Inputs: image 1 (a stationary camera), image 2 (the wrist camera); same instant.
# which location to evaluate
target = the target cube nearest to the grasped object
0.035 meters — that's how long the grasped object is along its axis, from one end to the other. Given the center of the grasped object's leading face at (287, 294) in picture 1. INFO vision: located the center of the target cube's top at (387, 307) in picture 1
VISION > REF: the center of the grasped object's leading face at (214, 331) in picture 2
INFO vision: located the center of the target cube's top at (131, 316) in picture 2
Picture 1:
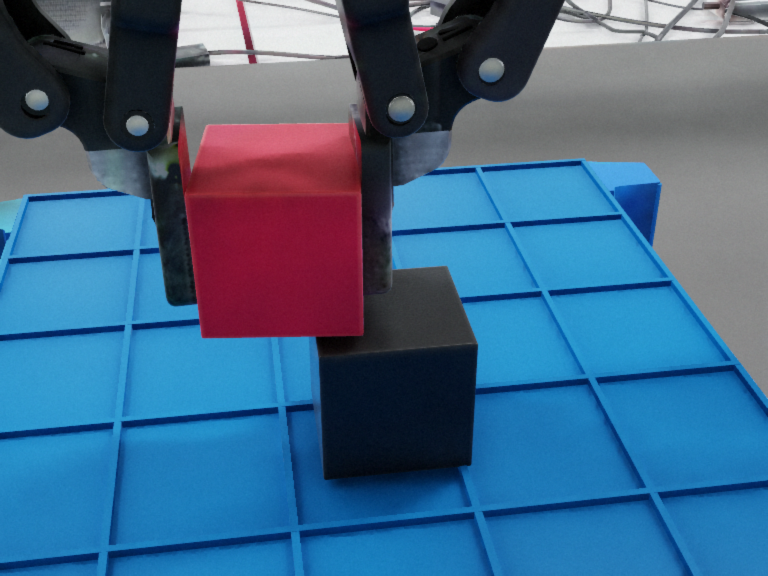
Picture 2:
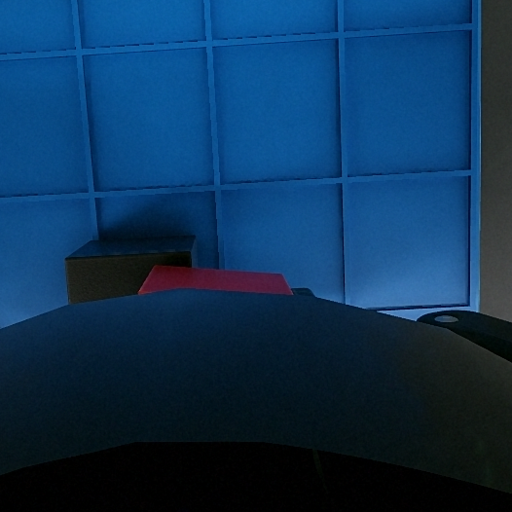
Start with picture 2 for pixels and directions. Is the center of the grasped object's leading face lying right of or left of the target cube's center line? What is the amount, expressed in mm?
23 mm right
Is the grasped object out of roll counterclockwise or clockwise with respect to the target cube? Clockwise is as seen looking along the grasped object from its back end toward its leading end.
Clockwise
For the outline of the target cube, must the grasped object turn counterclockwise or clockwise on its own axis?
Counterclockwise
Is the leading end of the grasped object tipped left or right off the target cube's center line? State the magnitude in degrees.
0°
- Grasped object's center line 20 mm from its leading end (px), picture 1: (282, 217)
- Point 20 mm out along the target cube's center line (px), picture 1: (387, 230)
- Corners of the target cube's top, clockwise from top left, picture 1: (304, 274), (448, 264), (479, 344), (318, 357)
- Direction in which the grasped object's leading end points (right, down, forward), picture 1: [0.00, 0.85, 0.53]
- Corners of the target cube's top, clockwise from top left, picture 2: (63, 257), (191, 250), (199, 374), (74, 380)
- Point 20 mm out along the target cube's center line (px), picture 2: (120, 337)
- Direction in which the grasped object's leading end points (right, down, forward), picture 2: [0.02, -0.15, 0.99]
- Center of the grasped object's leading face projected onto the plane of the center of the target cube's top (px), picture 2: (214, 329)
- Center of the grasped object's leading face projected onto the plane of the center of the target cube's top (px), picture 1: (287, 304)
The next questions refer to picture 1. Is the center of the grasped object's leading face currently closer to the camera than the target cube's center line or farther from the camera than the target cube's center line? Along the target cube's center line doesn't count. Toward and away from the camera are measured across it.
Farther
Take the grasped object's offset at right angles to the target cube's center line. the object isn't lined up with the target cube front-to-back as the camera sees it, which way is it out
back, away from the camera
